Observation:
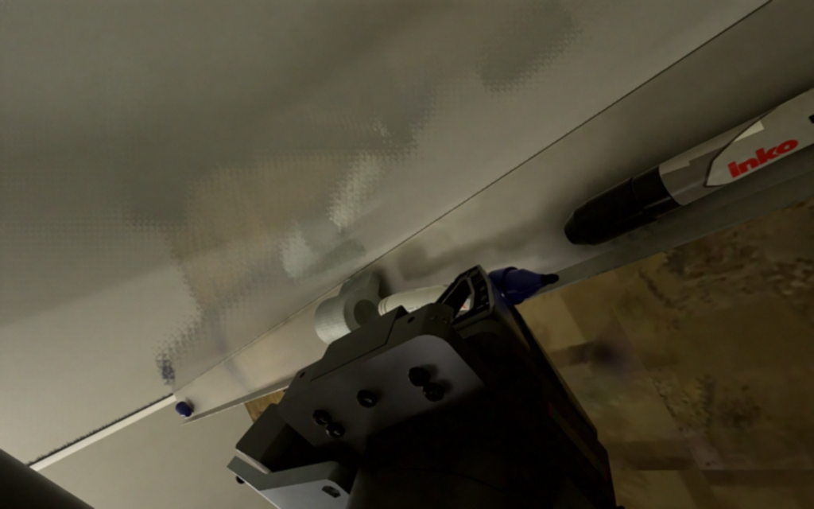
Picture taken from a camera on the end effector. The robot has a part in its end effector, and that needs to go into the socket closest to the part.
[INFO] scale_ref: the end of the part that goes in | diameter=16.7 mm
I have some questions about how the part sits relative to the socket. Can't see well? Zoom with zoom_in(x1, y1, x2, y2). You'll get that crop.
zoom_in(330, 240, 460, 370)
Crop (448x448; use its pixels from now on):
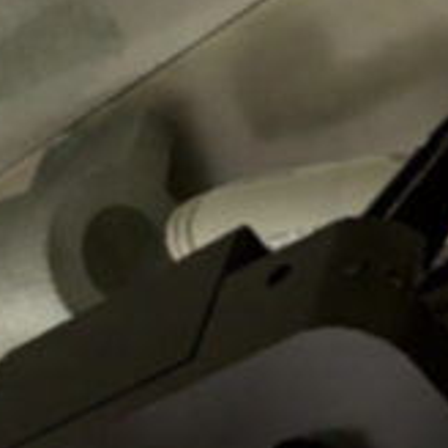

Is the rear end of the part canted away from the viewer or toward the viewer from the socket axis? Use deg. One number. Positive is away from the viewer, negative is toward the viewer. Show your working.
If it were straight, the part would be seen about 38° from end-on
It's seen about 34° from end-on
Its rear end leans 38 - 34 = 4° toward the viewer, so its leading end points away from the viewer
Answer: -4

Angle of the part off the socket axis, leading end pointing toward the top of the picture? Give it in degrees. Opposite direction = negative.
+2

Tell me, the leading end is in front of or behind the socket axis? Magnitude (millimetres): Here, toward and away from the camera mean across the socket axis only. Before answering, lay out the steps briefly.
Leading end at [195, 236], socket at [123, 253]
Gap along the axis ≈ 16.4 mm
Pushed straight in, it lands at [144, 249]
Its miss has a component of 20.9 px away from the viewer
Scale that way ≈ 4.26 px/mm
Offset = 20.9 / 4.26 = 4.9 mm
Answer: behind, 4.9 mm

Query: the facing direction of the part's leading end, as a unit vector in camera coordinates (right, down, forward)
[-0.59, 0.20, 0.78]

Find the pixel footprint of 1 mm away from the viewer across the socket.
4.3

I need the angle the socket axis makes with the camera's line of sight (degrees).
36 deg

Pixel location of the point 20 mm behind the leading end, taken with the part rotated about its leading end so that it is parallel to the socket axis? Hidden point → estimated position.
[263, 218]

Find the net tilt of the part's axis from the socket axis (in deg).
5 deg
